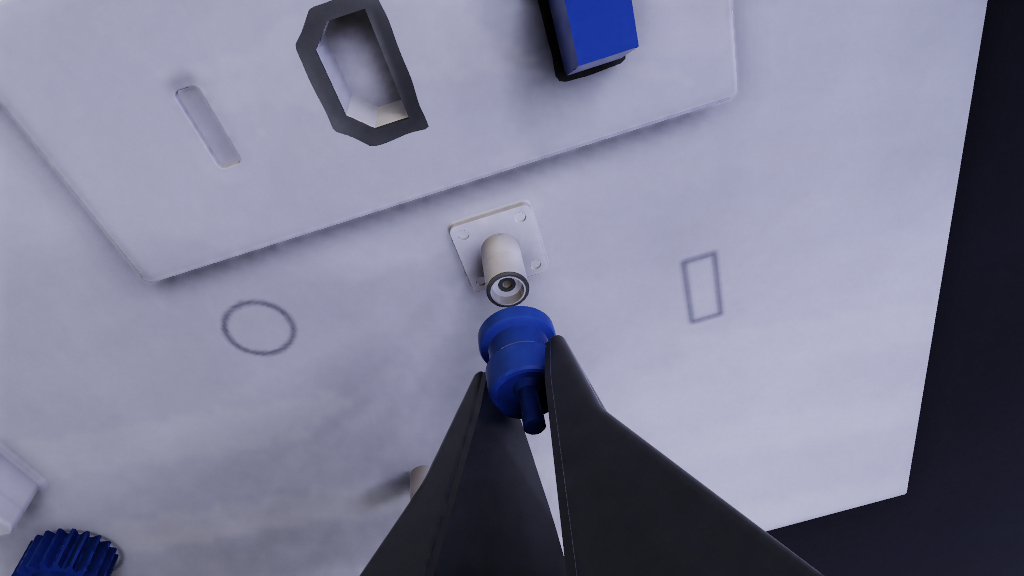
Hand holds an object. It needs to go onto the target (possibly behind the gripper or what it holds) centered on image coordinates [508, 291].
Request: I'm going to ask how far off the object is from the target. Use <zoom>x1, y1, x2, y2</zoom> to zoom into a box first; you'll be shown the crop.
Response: <zoom>430, 260, 660, 490</zoom>
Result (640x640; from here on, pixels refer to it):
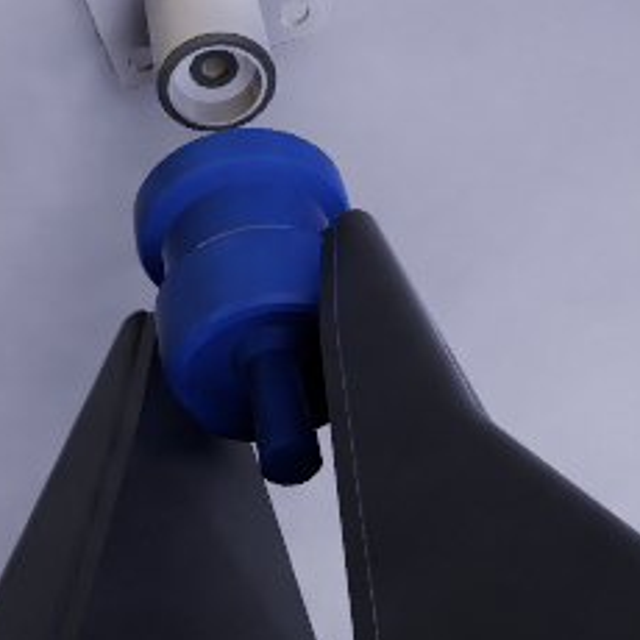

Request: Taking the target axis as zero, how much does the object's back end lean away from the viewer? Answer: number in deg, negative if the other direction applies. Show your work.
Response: Leading end at [238, 205]
20 mm back along its center line: [287, 445]
If it were straight, that would be at [282, 432]
The difference has a component of 14.1 px away from the viewer
At about 12.26 px/mm, that's 14.1 / 12.26 = 1.2 mm
Its back end leans asin(1.2 / 20) = 3° that way, so its leading end points toward the viewer
=> 3

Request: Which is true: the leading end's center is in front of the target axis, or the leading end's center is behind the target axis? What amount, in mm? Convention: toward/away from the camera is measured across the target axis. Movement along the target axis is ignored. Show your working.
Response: Leading end at [238, 205], target at [217, 86]
Gap along the axis ≈ 10.7 mm
Pushed straight on, it lands at [220, 108]
Its miss has a component of 21.5 px away from the viewer
Scale that way ≈ 11.52 px/mm
Offset = 21.5 / 11.52 = 1.9 mm
=> behind, 1.9 mm

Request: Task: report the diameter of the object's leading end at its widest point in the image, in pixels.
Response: 214 px

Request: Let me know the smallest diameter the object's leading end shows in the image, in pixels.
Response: 155 px
